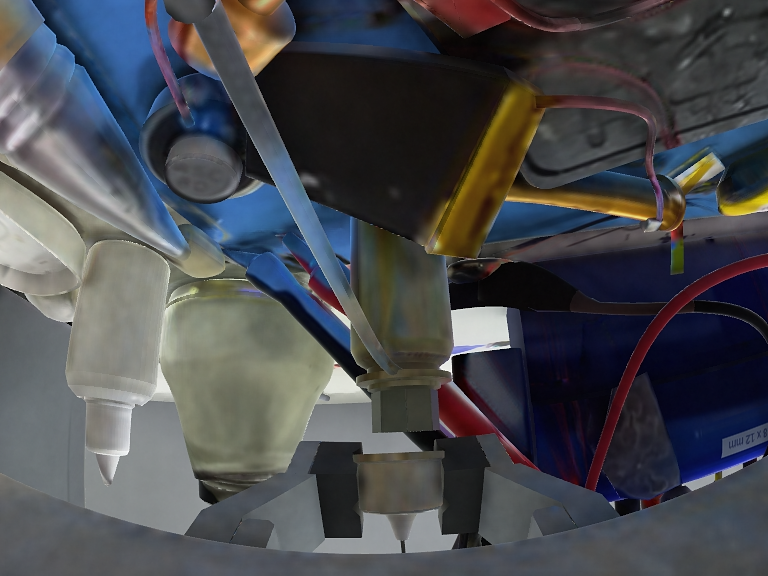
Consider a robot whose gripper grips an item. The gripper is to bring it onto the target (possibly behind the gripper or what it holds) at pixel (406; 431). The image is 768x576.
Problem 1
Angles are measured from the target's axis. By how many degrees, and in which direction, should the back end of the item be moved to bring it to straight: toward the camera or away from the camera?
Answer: 4°, away from the camera
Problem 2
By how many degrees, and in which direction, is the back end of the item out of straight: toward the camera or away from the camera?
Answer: 4°, toward the camera
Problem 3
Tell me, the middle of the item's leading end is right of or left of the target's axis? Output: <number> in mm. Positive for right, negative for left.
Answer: -1.8
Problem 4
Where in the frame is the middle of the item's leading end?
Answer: (398, 453)
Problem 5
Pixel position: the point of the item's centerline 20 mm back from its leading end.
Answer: (402, 542)
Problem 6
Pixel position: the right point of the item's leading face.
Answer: (444, 450)
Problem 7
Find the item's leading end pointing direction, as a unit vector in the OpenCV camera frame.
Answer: [-0.04, -0.90, 0.44]
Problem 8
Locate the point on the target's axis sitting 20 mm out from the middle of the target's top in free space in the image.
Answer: (409, 525)
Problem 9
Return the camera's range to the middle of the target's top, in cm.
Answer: 8.0 cm
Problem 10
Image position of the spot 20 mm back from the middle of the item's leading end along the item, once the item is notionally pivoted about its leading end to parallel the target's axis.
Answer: (401, 541)
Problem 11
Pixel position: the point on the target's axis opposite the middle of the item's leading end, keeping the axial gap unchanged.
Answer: (407, 454)
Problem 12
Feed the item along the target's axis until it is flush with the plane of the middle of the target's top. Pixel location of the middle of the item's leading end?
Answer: (397, 432)
